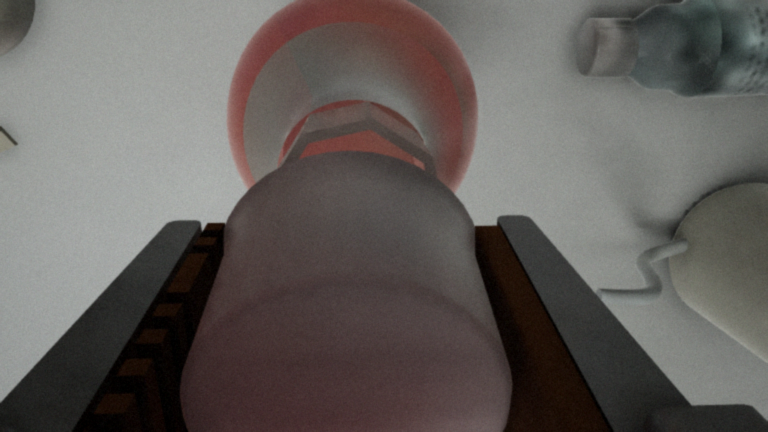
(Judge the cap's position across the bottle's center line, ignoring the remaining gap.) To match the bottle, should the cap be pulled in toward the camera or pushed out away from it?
Pulled in
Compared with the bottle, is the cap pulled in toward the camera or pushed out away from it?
Pushed out
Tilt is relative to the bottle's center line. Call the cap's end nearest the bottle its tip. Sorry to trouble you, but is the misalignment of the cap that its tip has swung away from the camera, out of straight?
No
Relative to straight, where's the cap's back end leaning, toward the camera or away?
It's leaning away from the camera.
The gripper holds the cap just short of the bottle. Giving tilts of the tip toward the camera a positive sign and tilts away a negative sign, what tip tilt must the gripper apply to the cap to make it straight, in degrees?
-12°
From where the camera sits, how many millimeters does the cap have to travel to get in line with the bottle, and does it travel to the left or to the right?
0.9 mm, to the right
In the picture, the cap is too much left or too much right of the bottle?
Too much left
